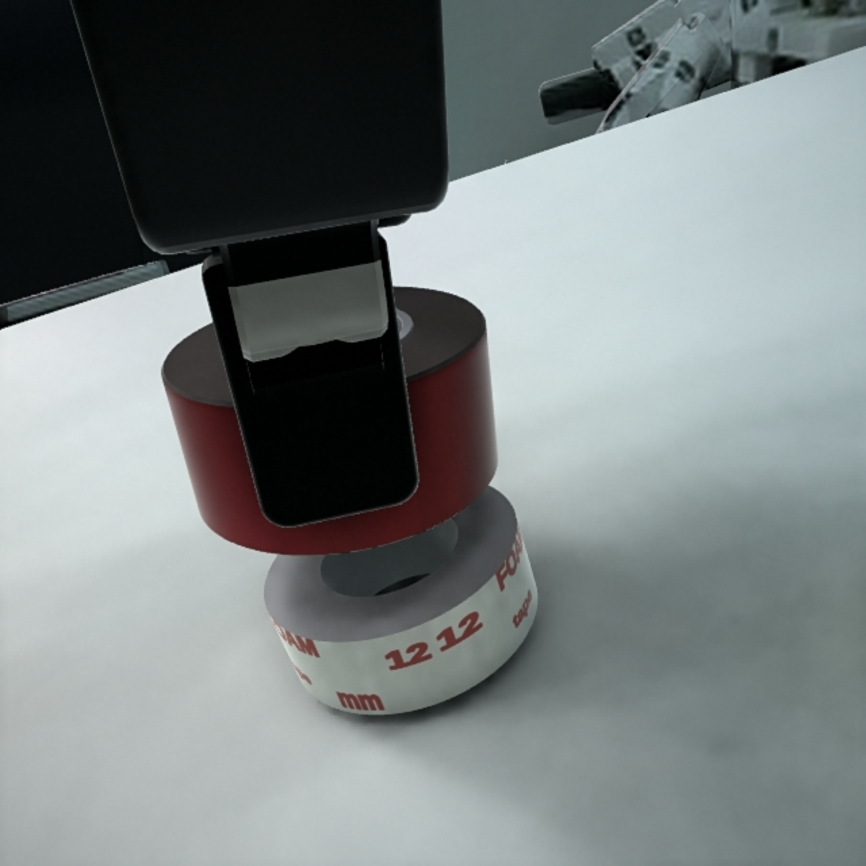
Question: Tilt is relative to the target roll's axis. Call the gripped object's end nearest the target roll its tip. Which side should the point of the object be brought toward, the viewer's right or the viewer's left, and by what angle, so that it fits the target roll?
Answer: The viewer's right, 9°
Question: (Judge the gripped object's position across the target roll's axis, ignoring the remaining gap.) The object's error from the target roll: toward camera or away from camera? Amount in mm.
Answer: Away from camera, 8.8 mm.
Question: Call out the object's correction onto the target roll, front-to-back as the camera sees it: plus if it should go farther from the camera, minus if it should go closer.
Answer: -8.8 mm
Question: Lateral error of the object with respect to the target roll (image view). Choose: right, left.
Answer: Left
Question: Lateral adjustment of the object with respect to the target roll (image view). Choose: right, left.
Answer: Right
